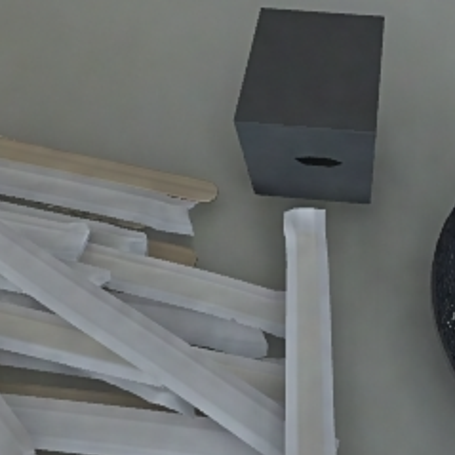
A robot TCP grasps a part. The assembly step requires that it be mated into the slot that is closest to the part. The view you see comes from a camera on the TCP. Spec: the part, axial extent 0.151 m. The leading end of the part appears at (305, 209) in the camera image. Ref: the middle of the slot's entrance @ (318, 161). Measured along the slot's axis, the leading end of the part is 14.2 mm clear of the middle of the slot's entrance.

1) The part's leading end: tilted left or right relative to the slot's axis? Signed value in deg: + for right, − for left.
-9

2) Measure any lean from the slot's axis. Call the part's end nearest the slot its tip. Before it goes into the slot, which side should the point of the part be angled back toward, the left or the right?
It should be angled back toward the right.

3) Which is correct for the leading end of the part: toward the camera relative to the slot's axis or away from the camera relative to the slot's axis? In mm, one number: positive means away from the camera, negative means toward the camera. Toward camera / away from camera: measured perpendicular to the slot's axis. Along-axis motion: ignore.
-0.4
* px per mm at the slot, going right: 3.7
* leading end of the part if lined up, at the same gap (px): (311, 210)
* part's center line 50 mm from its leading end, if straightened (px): (272, 436)
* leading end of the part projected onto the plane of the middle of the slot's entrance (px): (312, 160)
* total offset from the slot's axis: 1.7 mm
